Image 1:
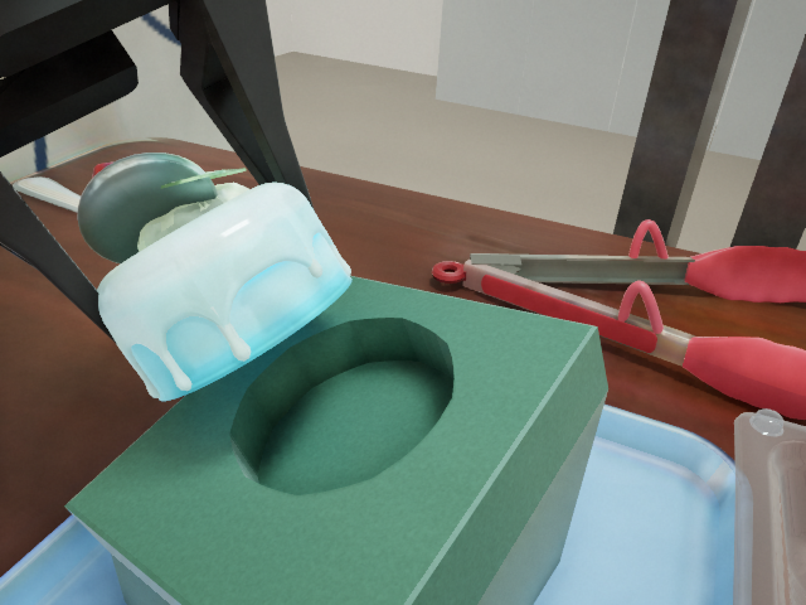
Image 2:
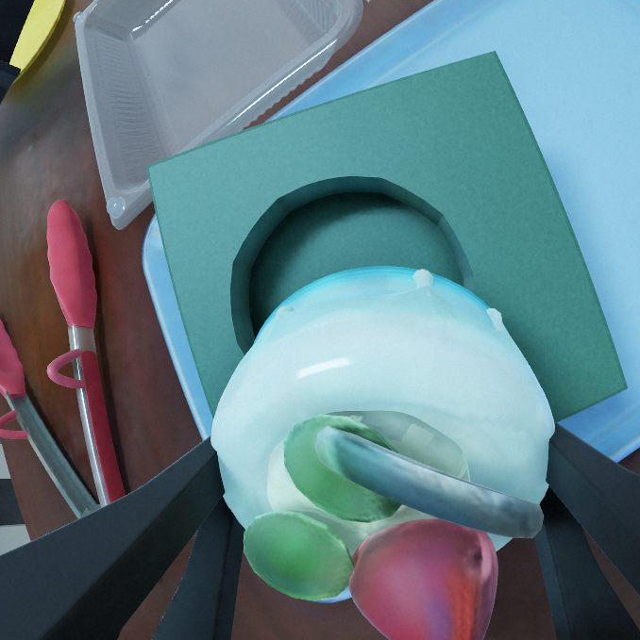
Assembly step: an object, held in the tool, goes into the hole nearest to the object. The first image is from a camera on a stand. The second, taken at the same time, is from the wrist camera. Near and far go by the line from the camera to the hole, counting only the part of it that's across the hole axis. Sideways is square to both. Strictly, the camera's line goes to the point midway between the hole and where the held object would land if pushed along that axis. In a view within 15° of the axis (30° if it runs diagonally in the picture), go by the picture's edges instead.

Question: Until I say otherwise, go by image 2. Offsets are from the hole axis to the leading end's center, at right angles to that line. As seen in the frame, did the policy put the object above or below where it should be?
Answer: Below
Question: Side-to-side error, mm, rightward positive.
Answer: 10 mm
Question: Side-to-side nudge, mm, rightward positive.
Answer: -10 mm
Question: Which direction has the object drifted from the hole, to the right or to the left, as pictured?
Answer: It has drifted to the right.
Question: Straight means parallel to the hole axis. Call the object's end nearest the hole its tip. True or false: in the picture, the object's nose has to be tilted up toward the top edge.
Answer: False
